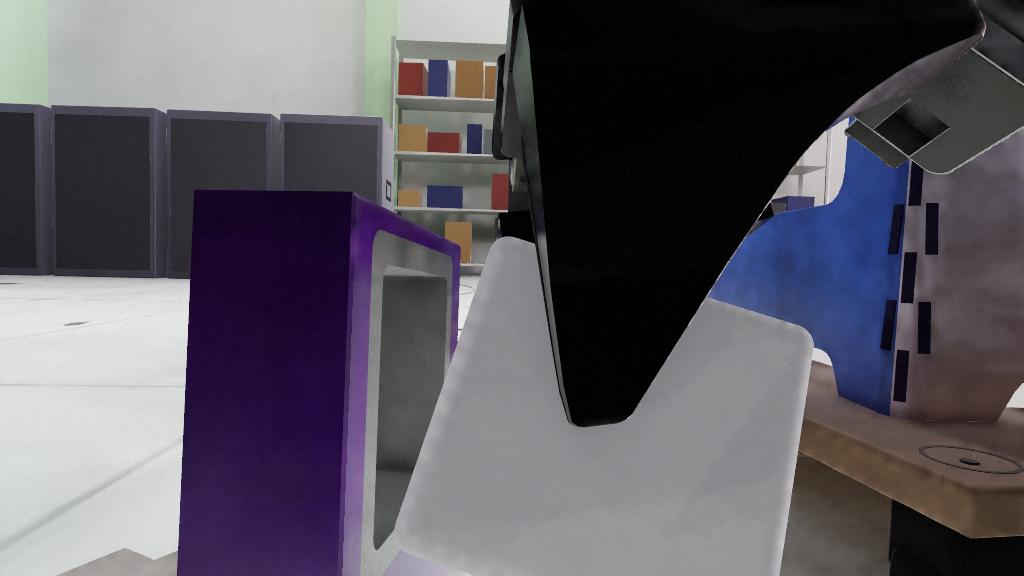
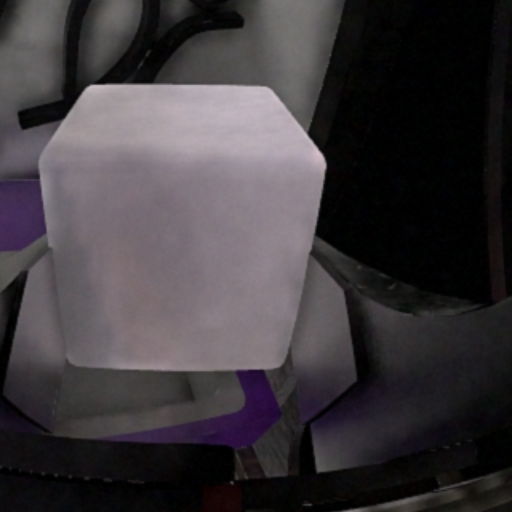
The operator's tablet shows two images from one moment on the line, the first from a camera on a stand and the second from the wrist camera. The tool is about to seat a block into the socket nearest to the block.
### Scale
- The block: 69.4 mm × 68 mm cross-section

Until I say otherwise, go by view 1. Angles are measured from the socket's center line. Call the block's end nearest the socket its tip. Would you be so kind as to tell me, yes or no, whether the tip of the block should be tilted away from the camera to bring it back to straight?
Yes
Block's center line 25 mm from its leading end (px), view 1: (544, 423)
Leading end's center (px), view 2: (176, 305)
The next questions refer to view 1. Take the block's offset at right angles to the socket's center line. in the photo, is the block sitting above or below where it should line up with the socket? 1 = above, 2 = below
2
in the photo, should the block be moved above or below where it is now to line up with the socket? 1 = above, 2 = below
1
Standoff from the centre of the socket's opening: 15 mm
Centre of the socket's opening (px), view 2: (107, 329)
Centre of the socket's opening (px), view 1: (417, 388)
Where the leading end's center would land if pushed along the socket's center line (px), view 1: (393, 390)
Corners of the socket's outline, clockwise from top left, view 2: (10, 265), (172, 253), (222, 394), (21, 423)
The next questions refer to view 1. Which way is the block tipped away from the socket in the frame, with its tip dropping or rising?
rising
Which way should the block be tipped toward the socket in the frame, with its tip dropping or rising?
dropping
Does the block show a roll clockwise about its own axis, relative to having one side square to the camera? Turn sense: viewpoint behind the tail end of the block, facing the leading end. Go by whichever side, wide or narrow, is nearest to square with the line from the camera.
Yes
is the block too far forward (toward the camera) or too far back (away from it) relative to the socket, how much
too far forward, 24 mm
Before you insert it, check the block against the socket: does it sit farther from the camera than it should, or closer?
Closer
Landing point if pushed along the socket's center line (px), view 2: (168, 327)
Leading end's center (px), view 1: (451, 393)
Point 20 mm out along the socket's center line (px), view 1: (483, 391)
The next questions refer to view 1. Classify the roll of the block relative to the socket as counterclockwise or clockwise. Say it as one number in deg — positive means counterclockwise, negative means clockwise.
-17
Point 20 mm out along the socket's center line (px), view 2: (111, 299)
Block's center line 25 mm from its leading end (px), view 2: (177, 250)
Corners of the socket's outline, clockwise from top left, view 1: (383, 263), (447, 277), (441, 471), (372, 556)
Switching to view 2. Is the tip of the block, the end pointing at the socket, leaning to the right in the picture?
Yes
